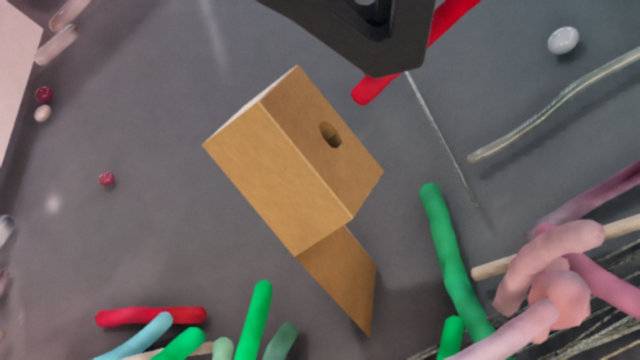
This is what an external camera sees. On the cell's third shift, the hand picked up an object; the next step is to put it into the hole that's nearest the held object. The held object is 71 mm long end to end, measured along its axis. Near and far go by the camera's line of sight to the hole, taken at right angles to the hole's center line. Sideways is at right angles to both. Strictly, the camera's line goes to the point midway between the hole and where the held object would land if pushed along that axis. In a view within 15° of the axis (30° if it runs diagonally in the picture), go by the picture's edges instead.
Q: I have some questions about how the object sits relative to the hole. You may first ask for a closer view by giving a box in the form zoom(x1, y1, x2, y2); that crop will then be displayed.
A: zoom(260, 40, 390, 170)
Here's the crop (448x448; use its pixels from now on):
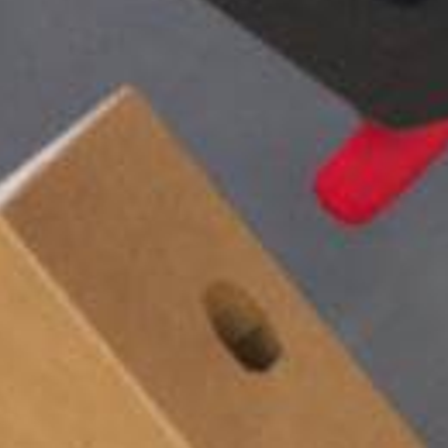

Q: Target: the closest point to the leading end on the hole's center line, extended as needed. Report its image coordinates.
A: (372, 236)

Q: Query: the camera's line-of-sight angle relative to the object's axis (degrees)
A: 60 deg

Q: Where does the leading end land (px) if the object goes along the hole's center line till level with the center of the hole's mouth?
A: (203, 300)

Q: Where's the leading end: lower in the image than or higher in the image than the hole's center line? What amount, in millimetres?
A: Higher, 3.8 mm

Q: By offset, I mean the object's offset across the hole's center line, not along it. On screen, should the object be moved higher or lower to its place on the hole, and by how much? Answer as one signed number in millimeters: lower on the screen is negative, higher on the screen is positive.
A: -3.8 mm

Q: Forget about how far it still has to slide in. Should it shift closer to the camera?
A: No

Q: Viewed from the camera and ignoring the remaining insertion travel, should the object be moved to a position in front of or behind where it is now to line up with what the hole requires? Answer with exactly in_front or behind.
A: behind

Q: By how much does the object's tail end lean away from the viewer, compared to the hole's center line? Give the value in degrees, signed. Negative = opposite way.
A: -4

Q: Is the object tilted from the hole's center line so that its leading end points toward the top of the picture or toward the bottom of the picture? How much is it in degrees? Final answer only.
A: Down, 5 deg

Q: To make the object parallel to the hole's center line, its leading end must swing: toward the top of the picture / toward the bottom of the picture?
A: Up

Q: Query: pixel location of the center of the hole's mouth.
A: (243, 327)

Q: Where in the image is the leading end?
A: (331, 206)

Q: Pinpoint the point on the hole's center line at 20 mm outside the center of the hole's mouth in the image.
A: (424, 198)

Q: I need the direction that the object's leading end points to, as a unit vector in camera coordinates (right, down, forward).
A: [-0.63, 0.54, 0.56]
